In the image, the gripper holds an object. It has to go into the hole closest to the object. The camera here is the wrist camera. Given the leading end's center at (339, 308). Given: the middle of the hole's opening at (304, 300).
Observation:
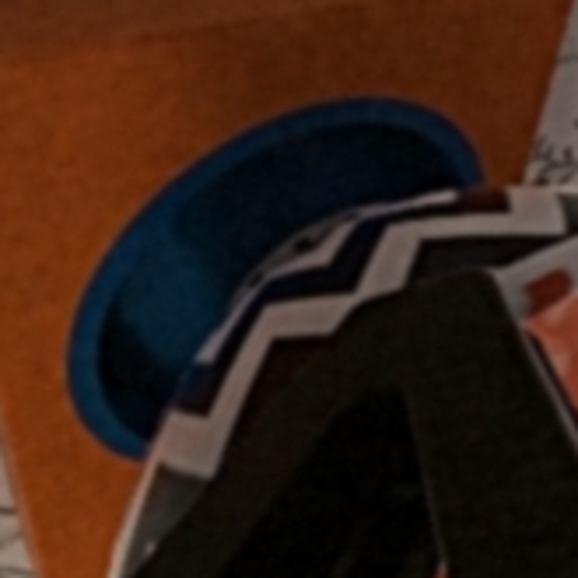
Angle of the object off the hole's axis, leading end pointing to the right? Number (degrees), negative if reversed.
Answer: 3.3
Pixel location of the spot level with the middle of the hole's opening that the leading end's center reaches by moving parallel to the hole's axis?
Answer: (330, 296)
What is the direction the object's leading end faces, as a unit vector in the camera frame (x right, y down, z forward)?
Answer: [-0.53, -0.61, 0.59]
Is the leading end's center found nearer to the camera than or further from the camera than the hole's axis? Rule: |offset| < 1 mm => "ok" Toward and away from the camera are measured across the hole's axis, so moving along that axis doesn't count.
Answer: Further
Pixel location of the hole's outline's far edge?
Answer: (370, 380)
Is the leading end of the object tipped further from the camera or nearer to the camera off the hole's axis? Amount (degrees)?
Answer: Nearer, 0.2 degrees
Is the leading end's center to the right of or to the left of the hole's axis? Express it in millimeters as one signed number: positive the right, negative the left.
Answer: 4.1
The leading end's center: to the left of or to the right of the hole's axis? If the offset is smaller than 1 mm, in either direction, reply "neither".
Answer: Right
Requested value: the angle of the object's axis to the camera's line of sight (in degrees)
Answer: 55.2 degrees
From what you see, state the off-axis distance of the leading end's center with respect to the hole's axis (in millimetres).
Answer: 5.7 mm
